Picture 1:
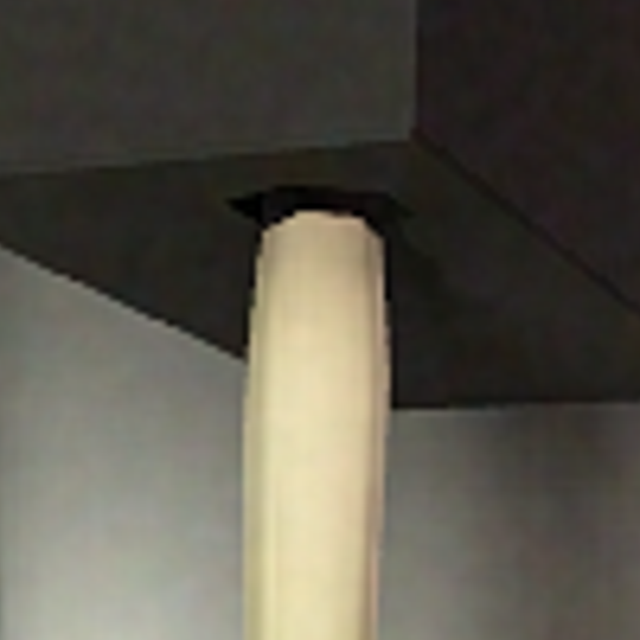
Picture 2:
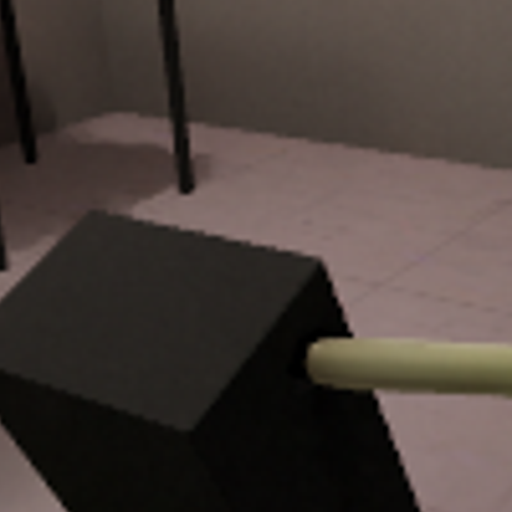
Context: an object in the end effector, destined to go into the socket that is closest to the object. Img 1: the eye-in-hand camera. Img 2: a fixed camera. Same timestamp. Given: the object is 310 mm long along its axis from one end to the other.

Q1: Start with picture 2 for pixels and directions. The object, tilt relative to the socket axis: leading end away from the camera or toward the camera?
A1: Away
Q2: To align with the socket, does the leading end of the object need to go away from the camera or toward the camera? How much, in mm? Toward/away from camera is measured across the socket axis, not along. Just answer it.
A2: 0.0 mm
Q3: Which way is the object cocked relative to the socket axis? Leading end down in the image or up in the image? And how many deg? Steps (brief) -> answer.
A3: Leading end at (311, 360)
20 mm back along its center line: (443, 367)
If it were straight, that would be at (446, 397)
The difference has a component of 27.5 px up in the image
At about 8.4 px/mm, that's 27.5 / 8.4 = 3.3 mm
Its rear end leans asin(3.3 / 20) = 9° that way, so its leading end points down in the image
So: Down, 9 deg
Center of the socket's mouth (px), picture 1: (321, 209)
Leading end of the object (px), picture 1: (322, 214)
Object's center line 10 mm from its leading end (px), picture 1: (317, 402)
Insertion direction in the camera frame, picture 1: [0.04, -1.00, -0.02]
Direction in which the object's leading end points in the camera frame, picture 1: [0.03, -0.99, 0.17]
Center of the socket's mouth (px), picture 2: (310, 360)
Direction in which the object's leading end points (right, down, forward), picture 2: [-0.84, 0.01, 0.55]
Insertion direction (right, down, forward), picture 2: [-0.85, -0.17, 0.50]
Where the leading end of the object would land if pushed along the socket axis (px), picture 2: (310, 360)
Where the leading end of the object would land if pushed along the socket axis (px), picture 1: (322, 209)
